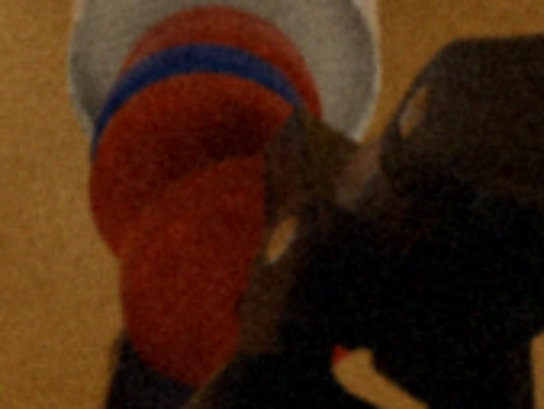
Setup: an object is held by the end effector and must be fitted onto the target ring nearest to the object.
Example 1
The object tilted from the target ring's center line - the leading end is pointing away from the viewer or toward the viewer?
Toward
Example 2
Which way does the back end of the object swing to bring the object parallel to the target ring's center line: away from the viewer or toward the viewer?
Toward
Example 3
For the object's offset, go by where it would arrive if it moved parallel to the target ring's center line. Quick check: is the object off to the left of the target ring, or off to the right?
It's off to the right.
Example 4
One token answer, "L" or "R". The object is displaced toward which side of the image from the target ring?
R
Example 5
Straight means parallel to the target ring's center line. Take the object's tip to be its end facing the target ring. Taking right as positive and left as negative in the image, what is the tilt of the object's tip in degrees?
-12°
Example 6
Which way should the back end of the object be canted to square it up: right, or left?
It should be canted left.
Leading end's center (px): [247, 261]
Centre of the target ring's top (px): [206, 204]
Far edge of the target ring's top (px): [204, 299]
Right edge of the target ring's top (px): [325, 208]
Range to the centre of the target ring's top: 15.8 cm
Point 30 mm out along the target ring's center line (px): [198, 324]
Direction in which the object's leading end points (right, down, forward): [-0.23, -0.48, 0.85]
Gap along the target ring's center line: 15 mm
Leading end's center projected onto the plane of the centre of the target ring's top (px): [247, 205]
